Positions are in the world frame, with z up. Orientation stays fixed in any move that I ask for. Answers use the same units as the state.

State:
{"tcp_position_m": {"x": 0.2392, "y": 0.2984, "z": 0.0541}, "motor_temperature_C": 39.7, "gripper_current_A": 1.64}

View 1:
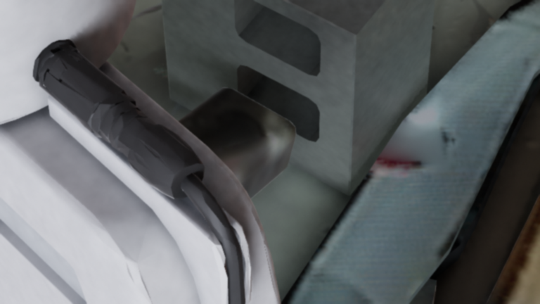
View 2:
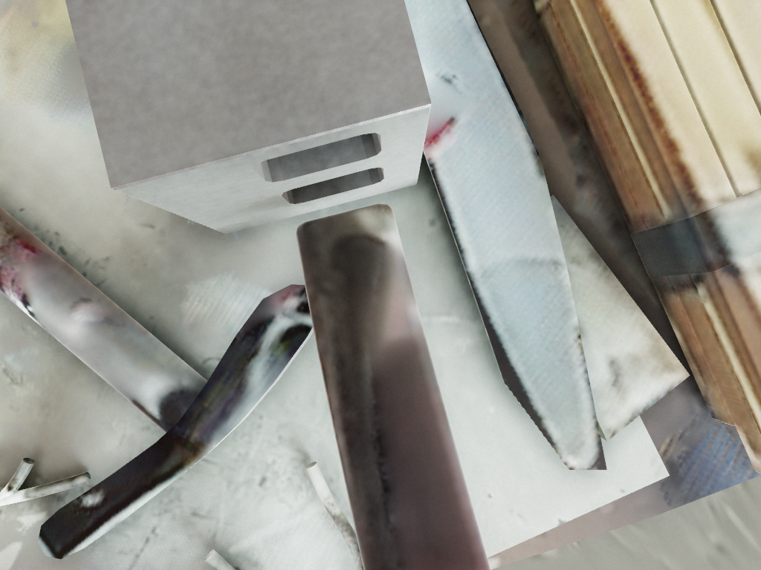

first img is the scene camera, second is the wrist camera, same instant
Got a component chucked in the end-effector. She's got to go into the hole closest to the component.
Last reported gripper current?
1.64 A

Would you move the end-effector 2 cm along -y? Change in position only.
{"x": 0.0000, "y": -0.0200, "z": 0.0000}
